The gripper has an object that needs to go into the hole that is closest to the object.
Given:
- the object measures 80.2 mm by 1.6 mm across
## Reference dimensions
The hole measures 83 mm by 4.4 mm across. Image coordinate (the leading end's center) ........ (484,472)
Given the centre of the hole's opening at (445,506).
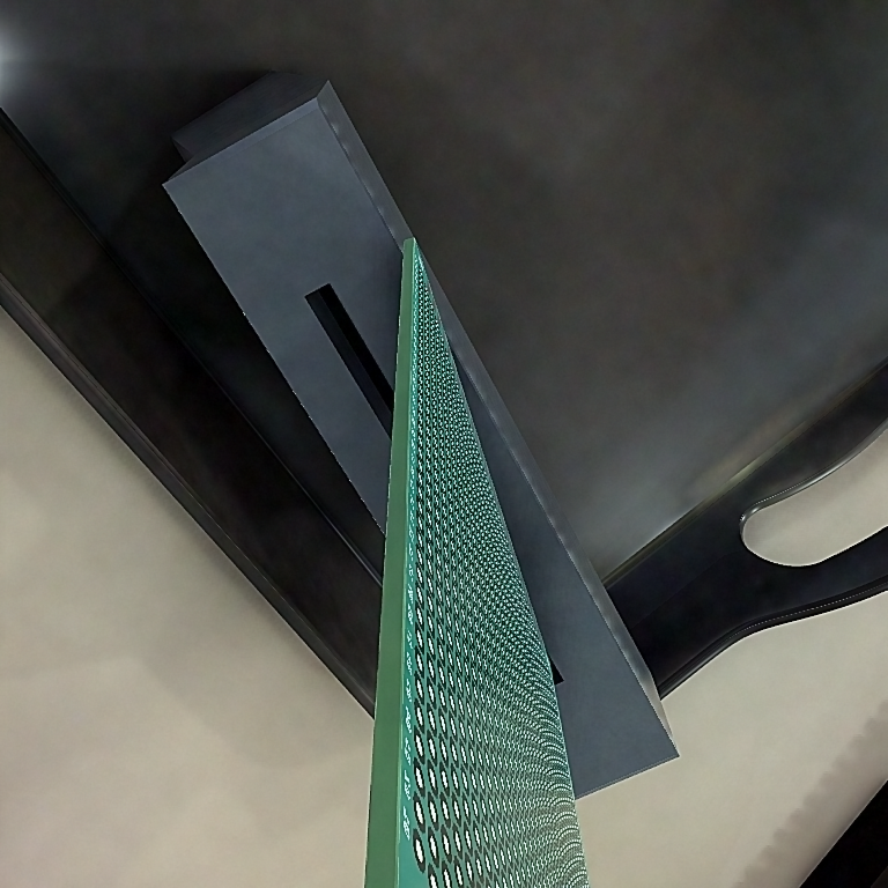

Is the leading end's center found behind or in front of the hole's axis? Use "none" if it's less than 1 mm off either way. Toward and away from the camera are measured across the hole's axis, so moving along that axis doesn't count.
In front

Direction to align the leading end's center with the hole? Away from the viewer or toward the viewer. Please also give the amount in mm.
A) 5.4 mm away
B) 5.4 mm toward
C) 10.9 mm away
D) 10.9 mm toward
A

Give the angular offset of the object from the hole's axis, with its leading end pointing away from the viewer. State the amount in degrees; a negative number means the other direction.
-1

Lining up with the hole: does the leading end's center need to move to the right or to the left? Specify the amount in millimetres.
6.8 mm left

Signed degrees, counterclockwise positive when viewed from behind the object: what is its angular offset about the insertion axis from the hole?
-11

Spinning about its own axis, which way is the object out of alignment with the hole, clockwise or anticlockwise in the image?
It's out clockwise.

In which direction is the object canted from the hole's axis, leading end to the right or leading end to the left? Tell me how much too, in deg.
1 degree right

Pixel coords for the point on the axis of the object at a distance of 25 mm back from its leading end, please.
(494,553)

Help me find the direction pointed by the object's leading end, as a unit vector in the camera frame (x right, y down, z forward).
[-0.02, -0.42, 0.91]

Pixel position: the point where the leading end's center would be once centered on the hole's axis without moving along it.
(445,507)

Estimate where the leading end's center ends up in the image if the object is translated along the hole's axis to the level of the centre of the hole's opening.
(484,471)
